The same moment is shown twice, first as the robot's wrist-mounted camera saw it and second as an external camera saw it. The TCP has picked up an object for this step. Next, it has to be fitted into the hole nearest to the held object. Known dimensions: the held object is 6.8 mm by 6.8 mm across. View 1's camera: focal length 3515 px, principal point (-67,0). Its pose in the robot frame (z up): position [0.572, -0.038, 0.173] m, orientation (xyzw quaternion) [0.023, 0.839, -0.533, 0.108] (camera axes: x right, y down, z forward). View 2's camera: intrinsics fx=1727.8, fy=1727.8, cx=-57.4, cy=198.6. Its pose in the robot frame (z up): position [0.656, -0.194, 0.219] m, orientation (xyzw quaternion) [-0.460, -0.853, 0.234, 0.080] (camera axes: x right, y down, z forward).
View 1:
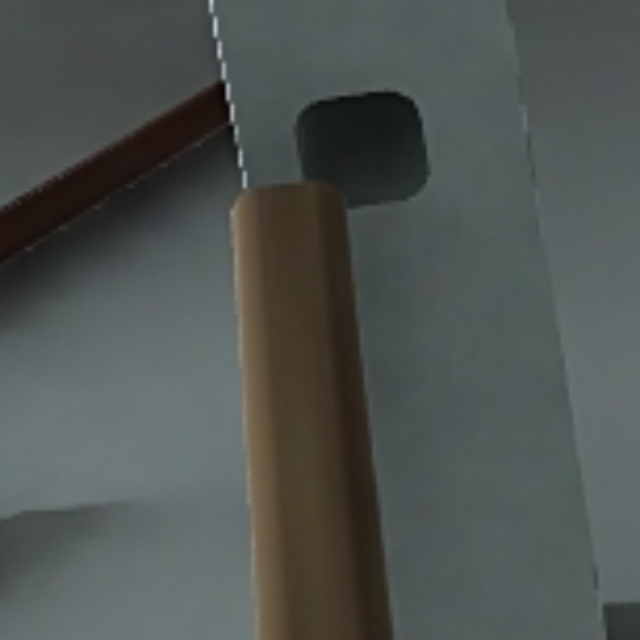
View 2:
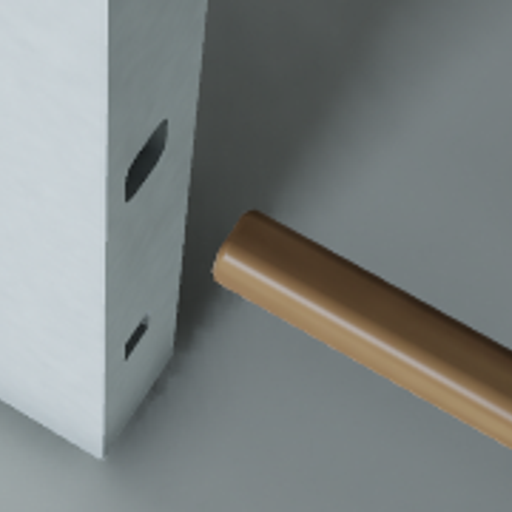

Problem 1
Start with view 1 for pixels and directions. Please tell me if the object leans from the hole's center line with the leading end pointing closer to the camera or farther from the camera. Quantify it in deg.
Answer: 4.0 degrees closer
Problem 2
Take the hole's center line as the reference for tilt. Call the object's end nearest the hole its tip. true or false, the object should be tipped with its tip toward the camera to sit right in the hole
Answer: false
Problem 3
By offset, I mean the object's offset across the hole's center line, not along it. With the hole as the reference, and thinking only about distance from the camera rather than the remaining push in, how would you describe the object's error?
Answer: Closer to the camera than the target
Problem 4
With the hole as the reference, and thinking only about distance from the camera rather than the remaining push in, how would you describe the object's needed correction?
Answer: Further from the camera
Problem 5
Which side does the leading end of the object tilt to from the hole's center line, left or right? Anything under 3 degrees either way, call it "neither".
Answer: neither
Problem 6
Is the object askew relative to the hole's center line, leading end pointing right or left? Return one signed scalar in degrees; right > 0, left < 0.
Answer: -1.6
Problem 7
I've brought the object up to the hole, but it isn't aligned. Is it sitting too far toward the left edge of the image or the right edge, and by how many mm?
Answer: The left edge, 4.5 mm
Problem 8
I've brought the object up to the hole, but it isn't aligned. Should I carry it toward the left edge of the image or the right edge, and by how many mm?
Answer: The right edge, 4.5 mm
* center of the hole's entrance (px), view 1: (362,150)
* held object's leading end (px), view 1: (291,224)
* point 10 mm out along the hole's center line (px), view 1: (367,228)
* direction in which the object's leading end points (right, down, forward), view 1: [0.04, -0.49, 0.87]
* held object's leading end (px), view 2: (228,241)
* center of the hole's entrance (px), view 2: (146,161)
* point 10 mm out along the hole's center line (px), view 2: (235,208)
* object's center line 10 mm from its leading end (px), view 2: (322,294)
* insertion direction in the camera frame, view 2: [-0.82, -0.47, 0.32]
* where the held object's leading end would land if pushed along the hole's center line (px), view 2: (123,184)
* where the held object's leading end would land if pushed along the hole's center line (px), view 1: (288,134)
